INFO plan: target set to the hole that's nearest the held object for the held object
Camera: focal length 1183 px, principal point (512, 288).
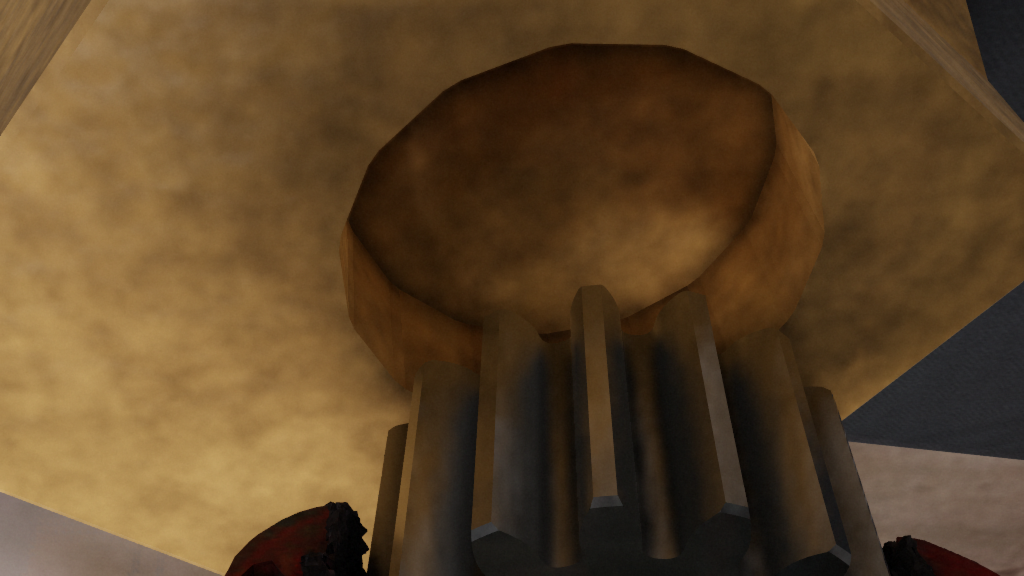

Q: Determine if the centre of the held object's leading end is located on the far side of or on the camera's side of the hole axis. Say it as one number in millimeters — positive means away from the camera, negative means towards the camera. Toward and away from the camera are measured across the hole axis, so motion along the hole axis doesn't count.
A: 18

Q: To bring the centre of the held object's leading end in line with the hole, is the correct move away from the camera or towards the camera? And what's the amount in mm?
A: Towards, 18 mm

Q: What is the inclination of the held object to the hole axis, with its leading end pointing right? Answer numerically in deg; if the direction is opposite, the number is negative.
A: 6

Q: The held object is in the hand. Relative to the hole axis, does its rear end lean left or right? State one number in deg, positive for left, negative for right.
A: 6

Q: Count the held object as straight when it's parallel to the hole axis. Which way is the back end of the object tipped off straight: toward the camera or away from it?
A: The back end is tipped toward the camera.

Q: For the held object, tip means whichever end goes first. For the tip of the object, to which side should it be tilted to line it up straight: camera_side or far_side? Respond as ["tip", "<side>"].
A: ["tip", "camera_side"]

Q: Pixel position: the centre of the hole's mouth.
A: (585, 261)

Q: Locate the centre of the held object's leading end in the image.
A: (612, 466)

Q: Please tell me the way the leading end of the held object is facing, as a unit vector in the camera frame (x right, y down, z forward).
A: [0.02, -0.58, 0.82]

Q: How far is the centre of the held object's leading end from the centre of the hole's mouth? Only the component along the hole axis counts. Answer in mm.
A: 9 mm

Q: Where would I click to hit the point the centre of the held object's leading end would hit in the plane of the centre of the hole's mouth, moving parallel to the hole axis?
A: (596, 401)

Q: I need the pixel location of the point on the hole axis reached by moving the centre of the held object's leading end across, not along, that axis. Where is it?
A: (602, 325)
